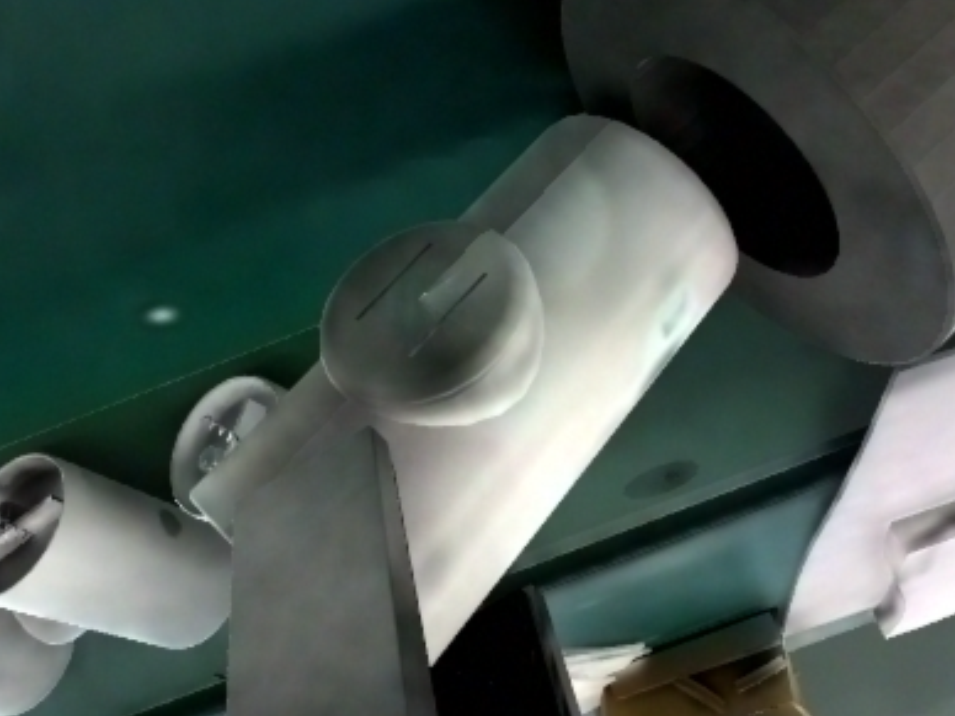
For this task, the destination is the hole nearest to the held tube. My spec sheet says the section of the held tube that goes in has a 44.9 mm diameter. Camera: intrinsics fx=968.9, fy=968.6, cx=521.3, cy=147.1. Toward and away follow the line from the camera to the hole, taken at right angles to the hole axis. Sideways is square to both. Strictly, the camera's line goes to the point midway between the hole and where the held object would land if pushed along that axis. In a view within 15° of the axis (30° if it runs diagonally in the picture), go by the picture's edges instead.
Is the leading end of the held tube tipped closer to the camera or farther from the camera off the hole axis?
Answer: farther
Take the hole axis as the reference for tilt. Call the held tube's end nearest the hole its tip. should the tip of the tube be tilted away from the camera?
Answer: no
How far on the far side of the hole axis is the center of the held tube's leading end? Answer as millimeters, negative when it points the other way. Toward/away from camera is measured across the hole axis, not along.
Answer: 27.0
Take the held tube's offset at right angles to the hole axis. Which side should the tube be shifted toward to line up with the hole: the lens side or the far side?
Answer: the lens side
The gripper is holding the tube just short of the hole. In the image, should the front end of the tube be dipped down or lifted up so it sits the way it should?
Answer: down
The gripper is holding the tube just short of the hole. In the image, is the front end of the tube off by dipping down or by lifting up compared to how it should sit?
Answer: up
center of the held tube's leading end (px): (643, 197)
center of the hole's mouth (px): (727, 169)
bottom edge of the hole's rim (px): (821, 275)
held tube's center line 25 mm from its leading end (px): (563, 289)
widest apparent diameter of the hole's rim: 279 px
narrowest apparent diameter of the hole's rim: 120 px
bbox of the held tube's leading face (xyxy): [556, 110, 742, 279]
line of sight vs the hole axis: 64.7°
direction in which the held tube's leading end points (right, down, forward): [0.64, -0.65, 0.42]
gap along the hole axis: 4.3 mm
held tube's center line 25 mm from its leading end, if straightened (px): (546, 279)
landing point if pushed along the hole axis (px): (659, 184)
